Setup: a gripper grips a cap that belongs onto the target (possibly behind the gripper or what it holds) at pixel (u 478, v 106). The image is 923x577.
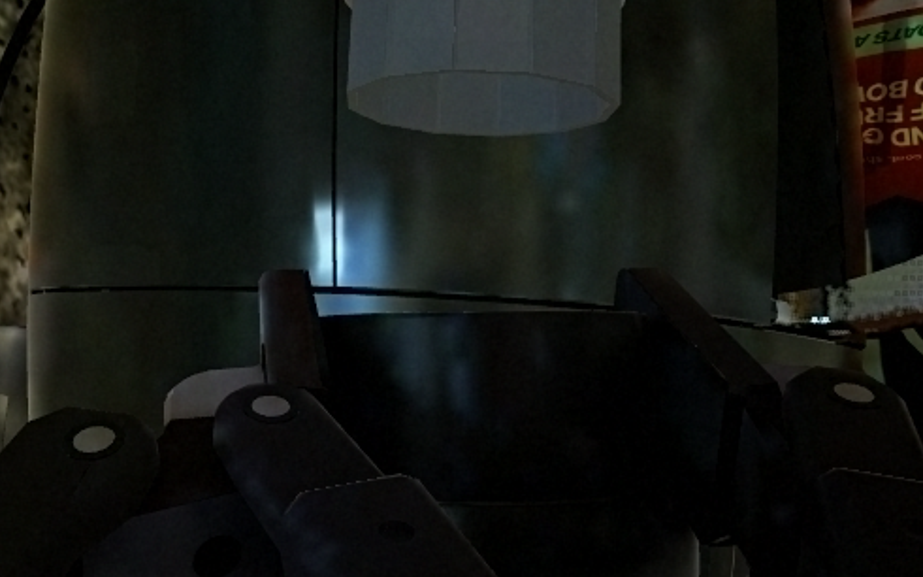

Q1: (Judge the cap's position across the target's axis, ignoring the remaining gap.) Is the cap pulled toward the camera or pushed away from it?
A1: pulled

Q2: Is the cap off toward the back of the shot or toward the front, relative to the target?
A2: Toward the front

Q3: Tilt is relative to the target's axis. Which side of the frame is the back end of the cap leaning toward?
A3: Right

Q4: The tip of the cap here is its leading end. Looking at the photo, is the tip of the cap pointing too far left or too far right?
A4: It's pointing too far left.
